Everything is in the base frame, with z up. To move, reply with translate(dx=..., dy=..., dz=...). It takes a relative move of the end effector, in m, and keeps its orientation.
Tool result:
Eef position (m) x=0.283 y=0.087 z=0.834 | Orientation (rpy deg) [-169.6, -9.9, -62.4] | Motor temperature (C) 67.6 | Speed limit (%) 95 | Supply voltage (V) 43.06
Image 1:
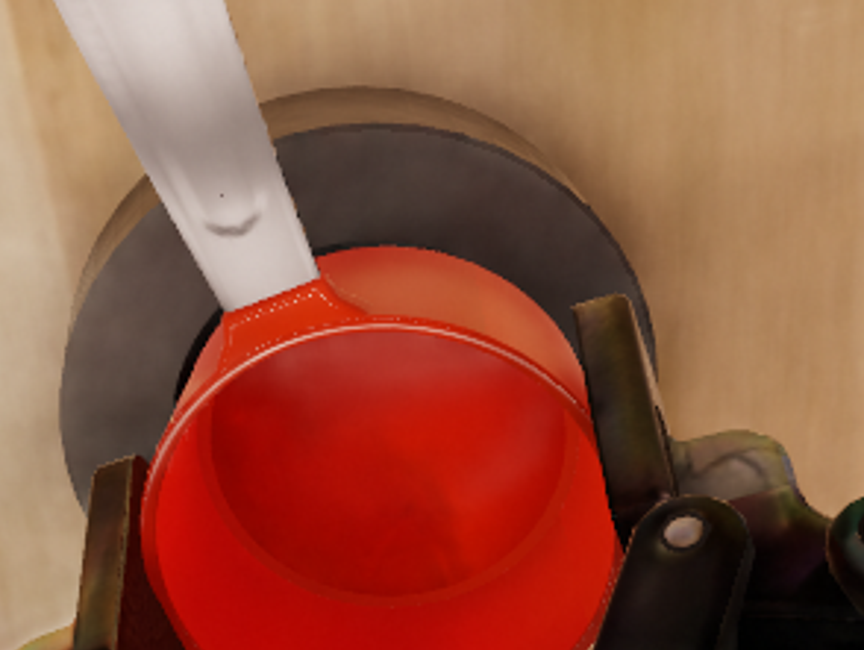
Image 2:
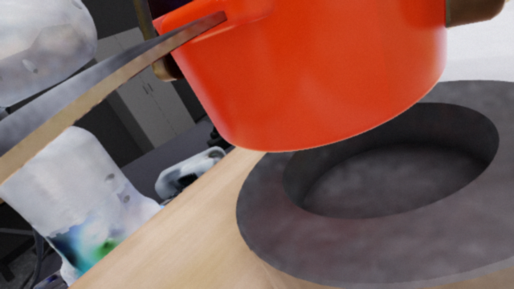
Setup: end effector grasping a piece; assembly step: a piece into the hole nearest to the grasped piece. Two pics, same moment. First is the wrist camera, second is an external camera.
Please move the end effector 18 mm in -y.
translate(dx=0.000, dy=-0.018, dz=0.000)
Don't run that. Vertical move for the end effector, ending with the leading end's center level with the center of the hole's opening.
translate(dx=0.000, dy=0.000, dz=-0.029)
